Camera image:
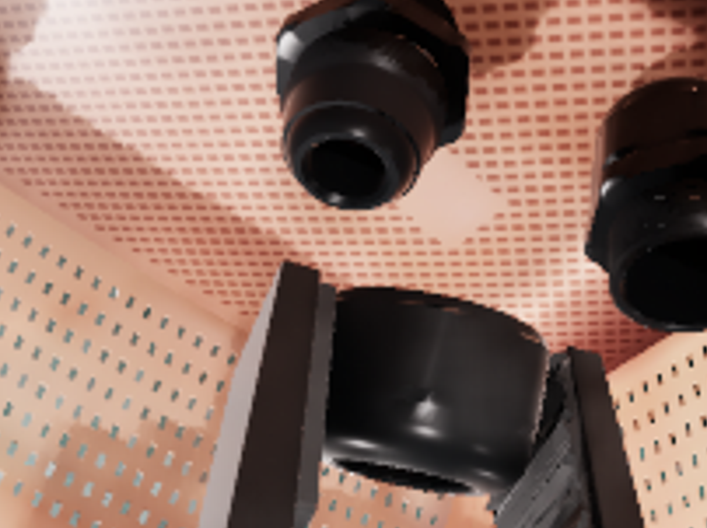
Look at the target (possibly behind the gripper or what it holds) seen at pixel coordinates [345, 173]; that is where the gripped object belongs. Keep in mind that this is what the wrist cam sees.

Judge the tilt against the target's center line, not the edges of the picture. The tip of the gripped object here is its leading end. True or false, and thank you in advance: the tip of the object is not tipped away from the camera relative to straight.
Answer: True
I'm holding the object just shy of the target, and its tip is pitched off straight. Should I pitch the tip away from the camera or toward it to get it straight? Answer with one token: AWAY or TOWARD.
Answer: AWAY
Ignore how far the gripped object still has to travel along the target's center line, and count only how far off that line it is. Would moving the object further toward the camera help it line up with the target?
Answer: Yes
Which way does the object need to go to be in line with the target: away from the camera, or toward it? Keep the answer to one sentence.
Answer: It needs to go toward the camera.
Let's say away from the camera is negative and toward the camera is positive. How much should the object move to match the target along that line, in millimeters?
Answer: +3 mm
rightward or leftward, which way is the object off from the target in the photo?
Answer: rightward
